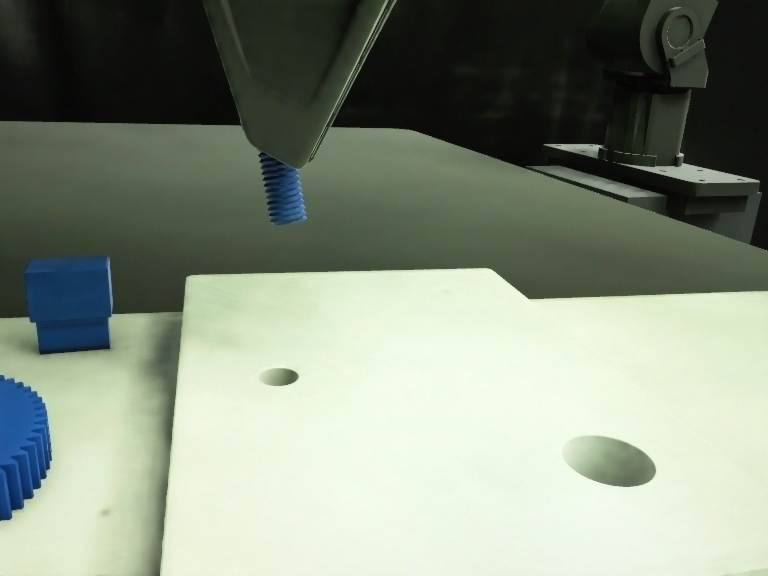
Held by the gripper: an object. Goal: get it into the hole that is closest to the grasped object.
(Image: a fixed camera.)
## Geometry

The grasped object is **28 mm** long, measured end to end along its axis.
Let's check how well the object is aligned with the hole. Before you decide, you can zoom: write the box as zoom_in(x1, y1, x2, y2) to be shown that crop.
zoom_in(140, 130, 480, 470)
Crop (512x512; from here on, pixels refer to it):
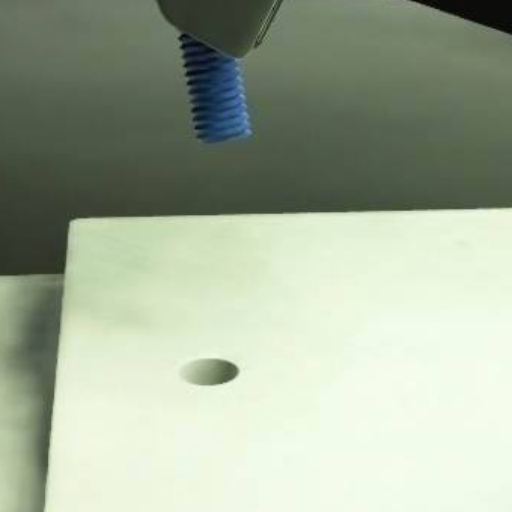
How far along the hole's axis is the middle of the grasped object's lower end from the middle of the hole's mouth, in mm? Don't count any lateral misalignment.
35.7 mm
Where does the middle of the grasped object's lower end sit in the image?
(223, 137)
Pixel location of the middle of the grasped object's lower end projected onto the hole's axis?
(209, 142)
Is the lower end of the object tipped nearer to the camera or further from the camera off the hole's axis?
nearer
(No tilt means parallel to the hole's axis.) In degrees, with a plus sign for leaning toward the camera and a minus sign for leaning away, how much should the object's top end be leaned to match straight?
+3.9°
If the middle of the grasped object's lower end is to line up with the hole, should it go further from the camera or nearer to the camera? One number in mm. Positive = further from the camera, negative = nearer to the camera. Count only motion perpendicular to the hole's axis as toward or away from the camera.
-3.3
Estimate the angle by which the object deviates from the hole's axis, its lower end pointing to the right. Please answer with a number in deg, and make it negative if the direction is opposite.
9.9
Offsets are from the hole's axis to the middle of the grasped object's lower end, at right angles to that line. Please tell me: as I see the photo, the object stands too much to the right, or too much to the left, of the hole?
Too much to the right
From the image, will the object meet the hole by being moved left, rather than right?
Yes
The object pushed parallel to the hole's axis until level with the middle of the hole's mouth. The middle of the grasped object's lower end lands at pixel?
(221, 361)
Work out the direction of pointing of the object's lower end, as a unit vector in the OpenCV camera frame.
[0.13, 0.95, 0.29]
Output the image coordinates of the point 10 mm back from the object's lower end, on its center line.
(212, 67)
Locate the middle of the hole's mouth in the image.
(208, 370)
